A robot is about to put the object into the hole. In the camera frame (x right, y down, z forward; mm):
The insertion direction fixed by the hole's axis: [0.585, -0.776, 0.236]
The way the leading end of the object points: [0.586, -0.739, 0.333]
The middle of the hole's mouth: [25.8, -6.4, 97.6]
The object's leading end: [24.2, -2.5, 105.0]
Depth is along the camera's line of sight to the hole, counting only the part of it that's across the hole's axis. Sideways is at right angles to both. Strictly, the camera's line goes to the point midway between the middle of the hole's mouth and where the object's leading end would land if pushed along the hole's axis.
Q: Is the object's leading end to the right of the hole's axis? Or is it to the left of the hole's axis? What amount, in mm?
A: Left, 0.4 mm
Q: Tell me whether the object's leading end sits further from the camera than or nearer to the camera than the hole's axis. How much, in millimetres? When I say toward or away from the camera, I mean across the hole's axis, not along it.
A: Further, 8.2 mm
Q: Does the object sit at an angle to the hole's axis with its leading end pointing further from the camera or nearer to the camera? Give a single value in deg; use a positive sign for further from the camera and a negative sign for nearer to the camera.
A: 6
